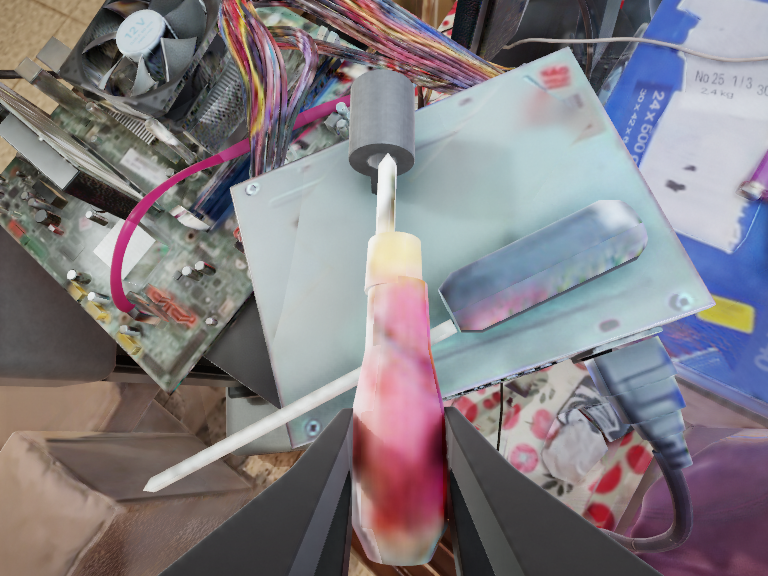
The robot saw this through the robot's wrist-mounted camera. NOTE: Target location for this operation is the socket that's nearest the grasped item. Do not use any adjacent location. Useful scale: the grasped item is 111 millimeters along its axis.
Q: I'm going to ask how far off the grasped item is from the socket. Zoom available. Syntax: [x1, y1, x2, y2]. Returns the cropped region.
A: [300, 80, 470, 250]
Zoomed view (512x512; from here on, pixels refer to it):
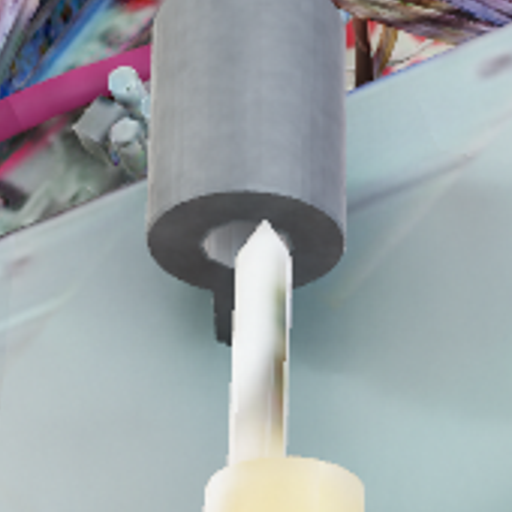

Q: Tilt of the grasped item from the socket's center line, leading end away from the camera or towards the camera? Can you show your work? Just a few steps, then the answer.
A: Leading end at [265, 218]
30 mm back along its center line: [257, 480]
If it were straight, that would be at [262, 492]
The difference has a component of 10.5 px towards the camera
At about 3.58 px/mm, that's 10.5 / 3.58 = 2.9 mm
Its rear end leans asin(2.9 / 30) = 6° that way, so its leading end points away from the camera
So: away

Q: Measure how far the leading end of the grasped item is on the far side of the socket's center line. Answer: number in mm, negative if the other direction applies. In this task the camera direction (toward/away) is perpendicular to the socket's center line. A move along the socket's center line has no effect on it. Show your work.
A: Leading end at [265, 218], socket at [246, 246]
Gap along the axis ≈ 2.1 mm
Pushed straight in, it lands at [265, 200]
Its miss has a component of 46.4 px towards the camera
Scale that way ≈ 5.04 px/mm
Offset = 46.4 / 5.04 = 9.2 mm
So: -9.2

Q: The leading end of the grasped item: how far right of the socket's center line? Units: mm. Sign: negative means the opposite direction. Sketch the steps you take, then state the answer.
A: Leading end at [265, 218], socket at [246, 246]
Gap along the axis ≈ 2.1 mm
Pushed straight in, it lands at [265, 200]
Its miss has a component of 18.8 px right
Scale that way ≈ 9.32 px/mm
Offset = 18.8 / 9.32 = 2.0 mm
So: 2.0

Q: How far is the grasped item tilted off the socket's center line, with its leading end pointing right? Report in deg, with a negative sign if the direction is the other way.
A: 1
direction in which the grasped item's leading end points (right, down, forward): [0.03, -0.94, 0.34]
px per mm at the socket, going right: 9.0
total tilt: 6°
